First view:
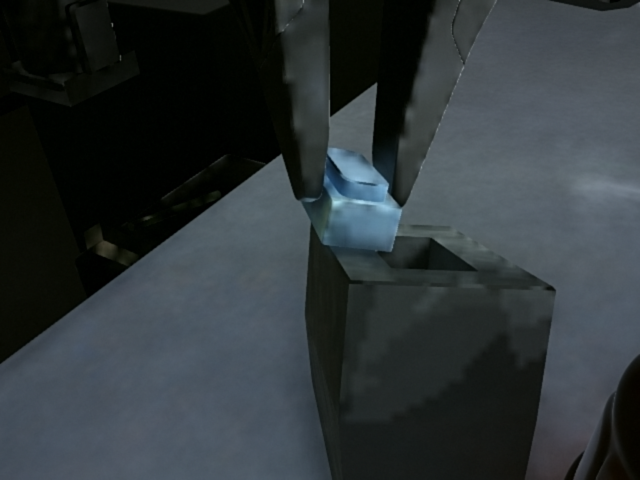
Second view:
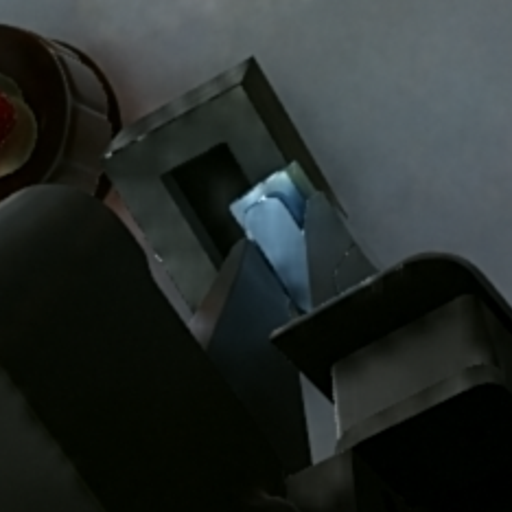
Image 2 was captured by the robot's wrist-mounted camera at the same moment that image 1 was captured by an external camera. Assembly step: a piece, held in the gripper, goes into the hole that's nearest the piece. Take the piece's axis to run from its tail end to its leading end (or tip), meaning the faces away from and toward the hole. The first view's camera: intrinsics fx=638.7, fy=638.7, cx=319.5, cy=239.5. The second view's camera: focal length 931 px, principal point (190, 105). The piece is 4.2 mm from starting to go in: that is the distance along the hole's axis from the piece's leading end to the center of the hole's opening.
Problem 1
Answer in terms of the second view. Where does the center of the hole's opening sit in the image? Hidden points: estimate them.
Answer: (228, 219)
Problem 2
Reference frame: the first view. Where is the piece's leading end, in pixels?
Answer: (340, 221)
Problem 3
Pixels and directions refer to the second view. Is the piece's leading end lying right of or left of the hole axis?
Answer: Right
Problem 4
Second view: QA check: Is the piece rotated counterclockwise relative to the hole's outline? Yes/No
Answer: Yes
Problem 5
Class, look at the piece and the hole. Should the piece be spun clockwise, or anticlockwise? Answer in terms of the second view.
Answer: clockwise
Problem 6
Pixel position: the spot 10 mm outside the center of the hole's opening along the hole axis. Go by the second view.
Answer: (222, 236)
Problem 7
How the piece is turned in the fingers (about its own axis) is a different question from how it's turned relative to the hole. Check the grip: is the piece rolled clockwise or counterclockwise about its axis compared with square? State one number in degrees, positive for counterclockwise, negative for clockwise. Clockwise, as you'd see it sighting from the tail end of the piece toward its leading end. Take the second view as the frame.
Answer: 0
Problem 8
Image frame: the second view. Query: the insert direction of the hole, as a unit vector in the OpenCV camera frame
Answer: [0.17, -0.27, 0.95]
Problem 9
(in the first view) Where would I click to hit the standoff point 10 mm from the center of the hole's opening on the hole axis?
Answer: (417, 207)
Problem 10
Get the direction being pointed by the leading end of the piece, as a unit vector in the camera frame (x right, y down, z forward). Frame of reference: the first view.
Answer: [-0.20, 0.91, 0.37]
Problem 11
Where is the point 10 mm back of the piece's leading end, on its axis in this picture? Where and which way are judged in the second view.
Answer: (295, 249)
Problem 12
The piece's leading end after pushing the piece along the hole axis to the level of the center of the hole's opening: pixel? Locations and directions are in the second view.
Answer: (307, 229)
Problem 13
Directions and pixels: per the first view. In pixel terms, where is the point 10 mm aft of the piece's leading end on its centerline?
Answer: (350, 181)
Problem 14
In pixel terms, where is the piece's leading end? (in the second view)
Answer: (306, 236)
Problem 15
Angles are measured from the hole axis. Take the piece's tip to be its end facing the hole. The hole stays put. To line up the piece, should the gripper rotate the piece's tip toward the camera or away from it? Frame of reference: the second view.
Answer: Rotate the tip 4° toward the camera.
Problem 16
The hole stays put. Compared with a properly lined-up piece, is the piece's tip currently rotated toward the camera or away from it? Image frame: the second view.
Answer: The tip is rotated 4° away from the camera.
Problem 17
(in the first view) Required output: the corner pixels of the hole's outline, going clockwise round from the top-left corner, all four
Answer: (359, 234), (430, 237), (479, 271), (391, 268)
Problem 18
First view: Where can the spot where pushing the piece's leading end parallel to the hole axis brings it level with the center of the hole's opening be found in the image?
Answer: (339, 238)
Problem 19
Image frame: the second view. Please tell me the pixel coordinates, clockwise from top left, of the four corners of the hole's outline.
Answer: (158, 176), (224, 141), (297, 262), (231, 294)
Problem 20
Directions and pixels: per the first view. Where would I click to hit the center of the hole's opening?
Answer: (413, 250)
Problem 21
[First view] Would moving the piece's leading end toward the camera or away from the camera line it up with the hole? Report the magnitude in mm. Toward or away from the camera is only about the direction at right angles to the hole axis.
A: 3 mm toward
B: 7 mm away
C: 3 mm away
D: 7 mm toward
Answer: D
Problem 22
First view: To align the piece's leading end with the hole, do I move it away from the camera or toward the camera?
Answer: Toward
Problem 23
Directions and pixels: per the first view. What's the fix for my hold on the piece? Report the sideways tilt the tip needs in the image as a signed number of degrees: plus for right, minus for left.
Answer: 9°
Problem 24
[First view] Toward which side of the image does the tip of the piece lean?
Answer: Left
